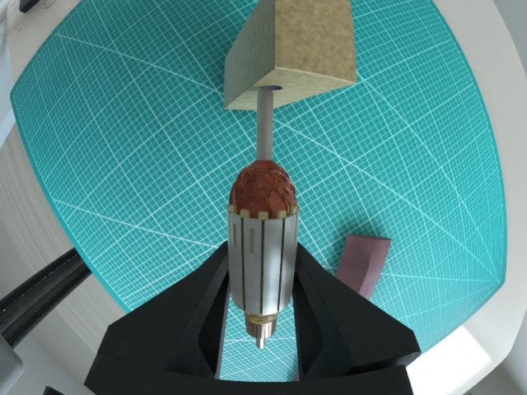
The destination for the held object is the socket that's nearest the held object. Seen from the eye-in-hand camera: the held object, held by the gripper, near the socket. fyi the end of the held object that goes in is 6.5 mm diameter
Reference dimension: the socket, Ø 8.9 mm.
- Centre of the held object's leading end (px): [265, 90]
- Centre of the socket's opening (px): [271, 87]
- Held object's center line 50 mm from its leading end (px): [263, 209]
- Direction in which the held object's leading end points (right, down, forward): [0.02, -0.96, -0.28]
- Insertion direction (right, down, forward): [0.01, -0.97, -0.23]
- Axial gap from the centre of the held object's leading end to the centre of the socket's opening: 1.5 mm
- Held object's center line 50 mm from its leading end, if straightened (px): [263, 210]

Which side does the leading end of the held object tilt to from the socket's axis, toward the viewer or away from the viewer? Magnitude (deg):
Toward, 3°

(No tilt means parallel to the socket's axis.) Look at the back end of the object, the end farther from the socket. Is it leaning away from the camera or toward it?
Away

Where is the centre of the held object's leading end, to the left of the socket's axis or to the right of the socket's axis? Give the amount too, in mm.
Left, 2.6 mm

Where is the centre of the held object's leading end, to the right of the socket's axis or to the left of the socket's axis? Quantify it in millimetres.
Left, 2.6 mm
